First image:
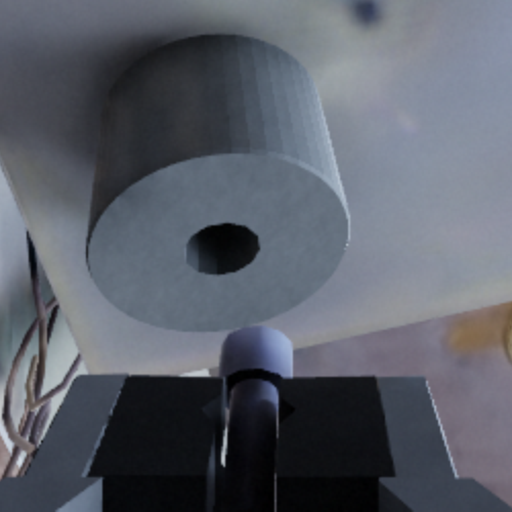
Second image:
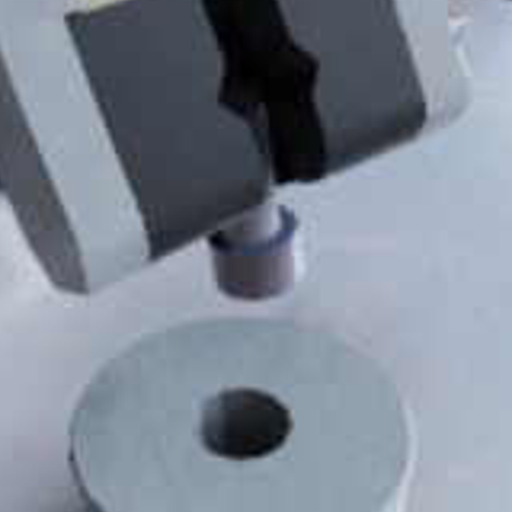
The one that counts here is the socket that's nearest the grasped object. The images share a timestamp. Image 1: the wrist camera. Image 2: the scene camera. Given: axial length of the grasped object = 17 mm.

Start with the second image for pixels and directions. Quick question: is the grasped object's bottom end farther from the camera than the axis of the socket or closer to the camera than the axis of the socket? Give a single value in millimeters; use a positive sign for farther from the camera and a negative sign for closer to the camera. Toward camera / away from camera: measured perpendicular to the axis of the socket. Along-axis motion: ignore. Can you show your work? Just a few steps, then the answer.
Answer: The second image: leading end at (258, 272), socket at (241, 422)
The first image: leading end at (257, 349), socket at (222, 249)
Let g be the gap along the axis, d the offset away from the second image's camera, and s the offset to the right in the second image
s ≈ 1.3 mm
In the second image it looks 13.3 mm out along the axis: 0.7 g + 0.71 d - 0.01 s = 13.3
In the first image it looks 10.6 mm out along the axis: 0.78 g - 0.51 d + 0.36 s = 10.6
Solving: g = 15.4 mm, d = 3.6 mm
So: 3.6
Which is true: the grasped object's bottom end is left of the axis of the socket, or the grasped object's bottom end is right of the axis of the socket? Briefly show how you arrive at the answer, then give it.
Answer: Leading end at (258, 272), socket at (241, 422)
Gap along the axis ≈ 15.4 mm
Pushed straight in, it lands at (254, 397)
Its miss has a component of 12.8 px right
Scale that way ≈ 10.08 px/mm
Offset = 12.8 / 10.08 = 1.3 mm
So: Right
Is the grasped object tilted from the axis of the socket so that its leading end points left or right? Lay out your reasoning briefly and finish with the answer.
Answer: Leading end at (258, 272)
10 mm back along its center line: (243, 176)
If it were straight, that would be at (262, 173)
The difference has a component of 18.9 px left
At about 12.21 px/mm, that's 18.9 / 12.21 = 1.5 mm
Its back end leans asin(1.5 / 10) = 9° that way, so its leading end points right
So: Right
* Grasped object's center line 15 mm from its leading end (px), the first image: (248, 501)
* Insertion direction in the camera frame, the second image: [-0.13, 0.71, 0.69]
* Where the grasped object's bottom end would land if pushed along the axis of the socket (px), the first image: (245, 235)
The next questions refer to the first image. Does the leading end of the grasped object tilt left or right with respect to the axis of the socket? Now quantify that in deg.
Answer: Right, 9°
